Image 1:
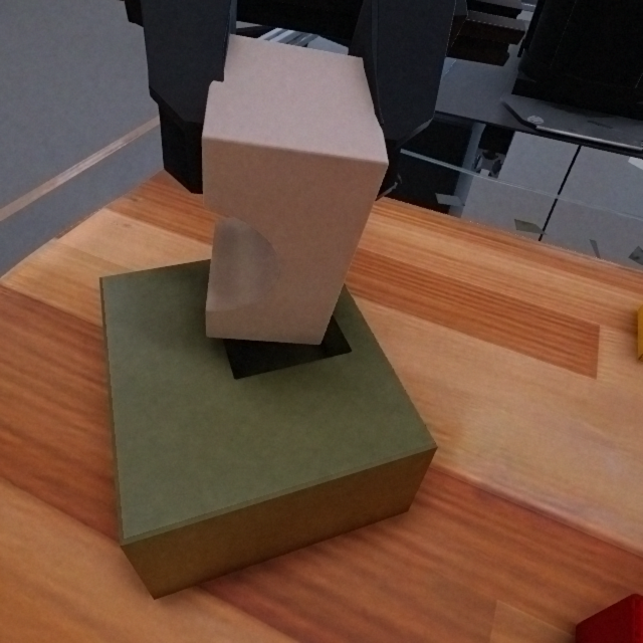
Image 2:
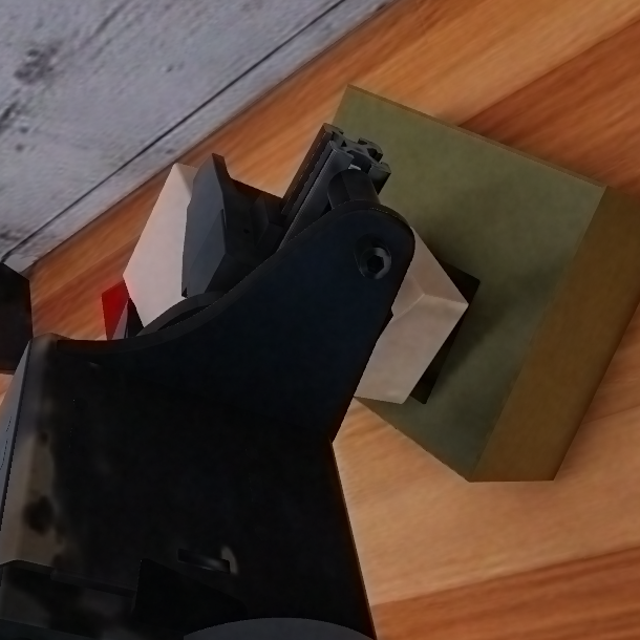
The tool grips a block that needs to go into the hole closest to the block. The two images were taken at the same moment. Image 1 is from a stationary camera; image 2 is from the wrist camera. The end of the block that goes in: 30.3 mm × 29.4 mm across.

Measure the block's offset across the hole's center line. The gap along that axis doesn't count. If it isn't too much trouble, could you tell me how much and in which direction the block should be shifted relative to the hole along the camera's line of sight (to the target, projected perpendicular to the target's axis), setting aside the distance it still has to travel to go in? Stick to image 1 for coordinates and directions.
5 mm toward the camera
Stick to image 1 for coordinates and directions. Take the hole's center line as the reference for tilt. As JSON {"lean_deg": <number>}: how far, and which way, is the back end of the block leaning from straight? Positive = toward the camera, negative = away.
{"lean_deg": 13}
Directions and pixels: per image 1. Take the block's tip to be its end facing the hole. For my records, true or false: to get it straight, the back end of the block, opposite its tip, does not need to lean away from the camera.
False
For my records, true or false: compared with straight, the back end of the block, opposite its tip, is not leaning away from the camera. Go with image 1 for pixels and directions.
True
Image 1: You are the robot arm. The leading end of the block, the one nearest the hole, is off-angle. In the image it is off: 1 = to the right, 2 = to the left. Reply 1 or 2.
2
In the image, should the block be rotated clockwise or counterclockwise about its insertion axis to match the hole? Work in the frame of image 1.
counterclockwise
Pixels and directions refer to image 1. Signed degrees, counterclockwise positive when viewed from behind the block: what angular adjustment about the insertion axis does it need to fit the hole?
+16
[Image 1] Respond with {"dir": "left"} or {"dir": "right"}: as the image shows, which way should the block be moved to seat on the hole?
{"dir": "right"}
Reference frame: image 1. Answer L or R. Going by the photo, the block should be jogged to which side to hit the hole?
R
